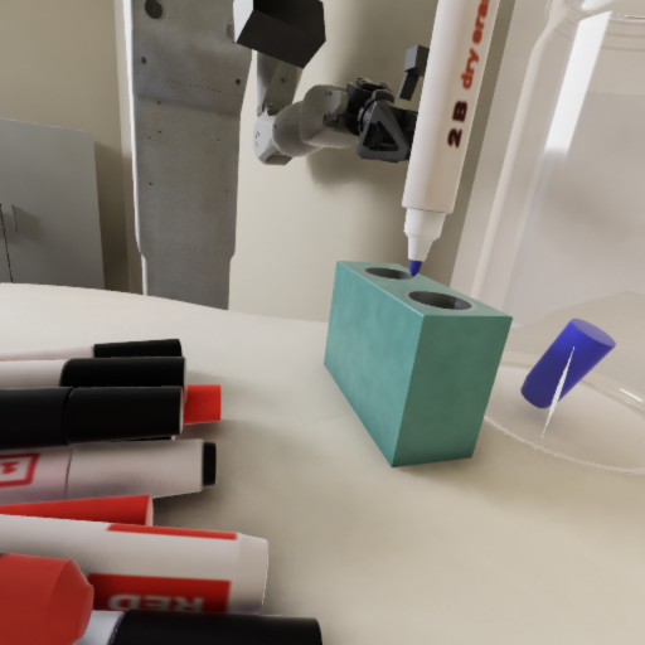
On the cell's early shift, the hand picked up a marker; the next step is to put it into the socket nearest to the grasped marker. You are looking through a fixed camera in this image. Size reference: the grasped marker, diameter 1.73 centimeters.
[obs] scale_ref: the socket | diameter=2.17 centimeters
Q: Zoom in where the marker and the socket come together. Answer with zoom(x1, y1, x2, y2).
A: zoom(250, 90, 550, 390)
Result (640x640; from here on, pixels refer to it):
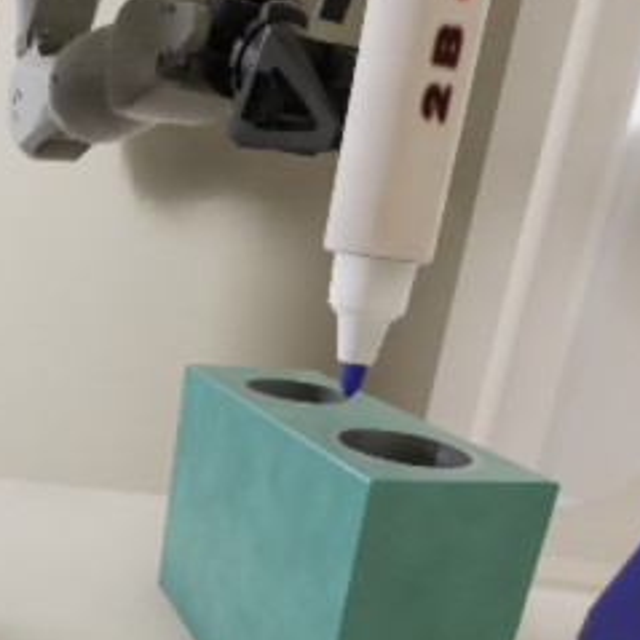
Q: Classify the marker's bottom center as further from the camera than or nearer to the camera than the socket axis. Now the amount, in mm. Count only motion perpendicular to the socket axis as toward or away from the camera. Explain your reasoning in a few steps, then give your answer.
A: Bottom at (348, 396), socket at (404, 447)
Gap along the axis ≈ 5.6 mm
Pushed straight in, it lands at (342, 427)
Its miss has a component of 8.3 px further from the camera
Scale that way ≈ 1.35 px/mm
Offset = 8.3 / 1.35 = 6.1 mm
Answer: Further, 6.1 mm
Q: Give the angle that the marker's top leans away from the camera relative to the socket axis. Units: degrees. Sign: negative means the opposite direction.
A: 0
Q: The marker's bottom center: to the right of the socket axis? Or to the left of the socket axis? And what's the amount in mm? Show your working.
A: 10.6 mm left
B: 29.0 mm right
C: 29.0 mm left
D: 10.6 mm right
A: Bottom at (348, 396), socket at (404, 447)
Gap along the axis ≈ 5.6 mm
Pushed straight in, it lands at (342, 427)
Its miss has a component of 64.8 px to the left
Scale that way ≈ 6.1 px/mm
Offset = 64.8 / 6.1 = 10.6 mm
Answer: A
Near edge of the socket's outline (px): (403, 464)
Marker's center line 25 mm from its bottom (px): (378, 245)
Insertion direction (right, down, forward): [-0.11, 0.94, 0.33]
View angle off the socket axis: 77°
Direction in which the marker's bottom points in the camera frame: [-0.12, 0.94, 0.33]
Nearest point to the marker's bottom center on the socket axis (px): (411, 414)
